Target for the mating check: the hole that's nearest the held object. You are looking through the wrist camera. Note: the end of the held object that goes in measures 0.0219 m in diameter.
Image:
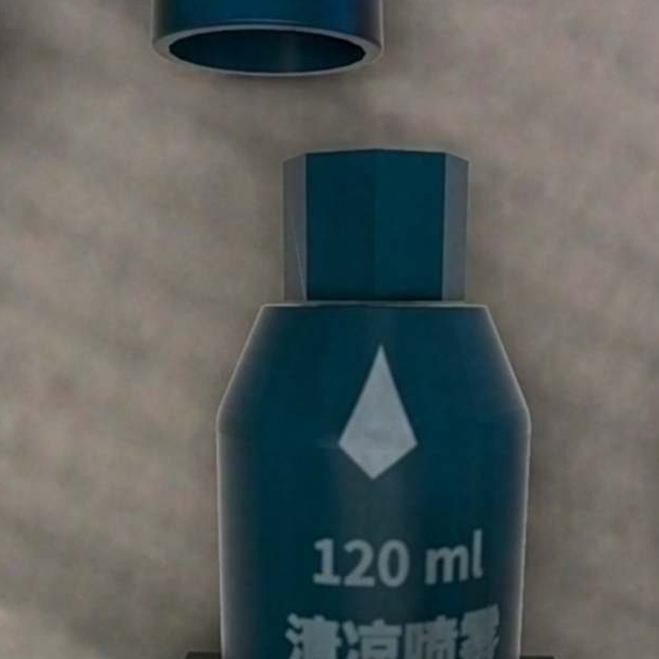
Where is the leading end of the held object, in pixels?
[375, 161]
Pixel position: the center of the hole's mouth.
[267, 52]
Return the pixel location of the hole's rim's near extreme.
[262, 28]
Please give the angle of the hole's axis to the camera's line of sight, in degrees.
78
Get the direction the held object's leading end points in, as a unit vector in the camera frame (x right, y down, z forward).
[0.00, -0.97, -0.24]
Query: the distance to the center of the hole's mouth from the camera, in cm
14.3 cm
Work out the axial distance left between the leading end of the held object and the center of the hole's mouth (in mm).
13.1
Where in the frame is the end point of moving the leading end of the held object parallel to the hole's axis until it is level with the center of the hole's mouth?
[377, 49]
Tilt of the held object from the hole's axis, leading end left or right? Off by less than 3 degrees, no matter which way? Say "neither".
neither
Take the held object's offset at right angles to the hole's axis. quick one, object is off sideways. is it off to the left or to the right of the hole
to the right
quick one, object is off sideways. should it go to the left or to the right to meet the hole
to the left
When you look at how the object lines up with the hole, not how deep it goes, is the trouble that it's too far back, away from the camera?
No
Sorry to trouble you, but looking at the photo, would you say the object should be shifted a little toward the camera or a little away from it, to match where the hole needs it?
away
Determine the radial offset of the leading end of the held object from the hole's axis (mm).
14.1
